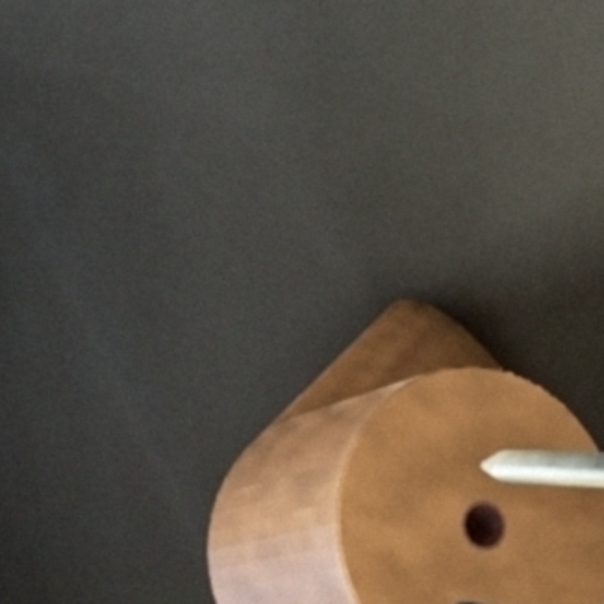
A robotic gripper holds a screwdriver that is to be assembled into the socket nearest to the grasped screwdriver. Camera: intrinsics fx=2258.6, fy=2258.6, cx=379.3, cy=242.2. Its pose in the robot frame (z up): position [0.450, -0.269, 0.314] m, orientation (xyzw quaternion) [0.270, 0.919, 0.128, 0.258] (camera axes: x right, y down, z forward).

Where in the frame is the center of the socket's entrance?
(484, 525)
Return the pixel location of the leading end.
(484, 465)
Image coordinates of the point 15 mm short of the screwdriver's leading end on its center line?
(542, 467)
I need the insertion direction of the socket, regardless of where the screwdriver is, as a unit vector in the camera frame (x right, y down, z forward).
[-0.45, 0.21, 0.87]
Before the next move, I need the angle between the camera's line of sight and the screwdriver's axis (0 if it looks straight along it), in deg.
28
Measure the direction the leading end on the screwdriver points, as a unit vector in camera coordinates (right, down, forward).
[-0.43, 0.07, 0.90]
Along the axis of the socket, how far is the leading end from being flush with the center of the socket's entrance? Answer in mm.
13.4 mm
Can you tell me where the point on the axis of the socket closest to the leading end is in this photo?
(534, 515)
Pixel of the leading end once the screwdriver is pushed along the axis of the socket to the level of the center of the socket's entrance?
(434, 477)
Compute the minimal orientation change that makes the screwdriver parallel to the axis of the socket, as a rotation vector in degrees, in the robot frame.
[3, -6, 5]
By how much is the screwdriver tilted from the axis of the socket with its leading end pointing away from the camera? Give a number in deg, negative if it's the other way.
3
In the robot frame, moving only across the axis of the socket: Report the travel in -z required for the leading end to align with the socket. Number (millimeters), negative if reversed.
1.7
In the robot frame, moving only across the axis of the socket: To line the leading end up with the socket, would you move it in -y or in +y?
+y
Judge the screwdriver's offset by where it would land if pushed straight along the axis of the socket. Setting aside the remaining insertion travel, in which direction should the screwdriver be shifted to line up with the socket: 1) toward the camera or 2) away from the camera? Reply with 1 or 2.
2
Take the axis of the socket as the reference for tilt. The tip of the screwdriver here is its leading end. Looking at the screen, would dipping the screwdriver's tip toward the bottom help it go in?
Yes
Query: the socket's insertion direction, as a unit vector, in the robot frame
[0.88, 0.00, -0.47]
